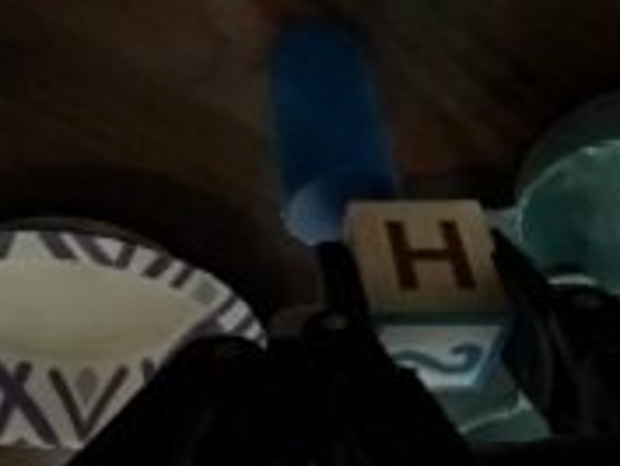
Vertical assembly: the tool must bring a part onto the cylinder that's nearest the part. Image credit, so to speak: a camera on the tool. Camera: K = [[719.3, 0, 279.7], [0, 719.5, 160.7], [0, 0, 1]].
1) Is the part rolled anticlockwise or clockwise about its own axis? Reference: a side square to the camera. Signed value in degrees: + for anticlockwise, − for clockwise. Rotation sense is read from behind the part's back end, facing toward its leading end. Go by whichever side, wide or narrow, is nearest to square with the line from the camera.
-19
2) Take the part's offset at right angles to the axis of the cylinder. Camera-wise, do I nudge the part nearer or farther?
nearer
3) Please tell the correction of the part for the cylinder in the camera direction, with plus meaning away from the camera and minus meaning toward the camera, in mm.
-4.5 mm
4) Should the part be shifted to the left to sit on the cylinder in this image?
Yes
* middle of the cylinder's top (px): (342, 212)
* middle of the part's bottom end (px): (400, 240)
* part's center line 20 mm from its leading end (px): (418, 312)
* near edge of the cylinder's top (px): (332, 172)
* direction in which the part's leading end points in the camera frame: [-0.07, -0.70, 0.71]
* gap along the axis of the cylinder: 8.2 mm
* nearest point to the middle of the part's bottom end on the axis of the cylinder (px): (347, 239)
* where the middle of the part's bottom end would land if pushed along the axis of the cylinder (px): (394, 214)
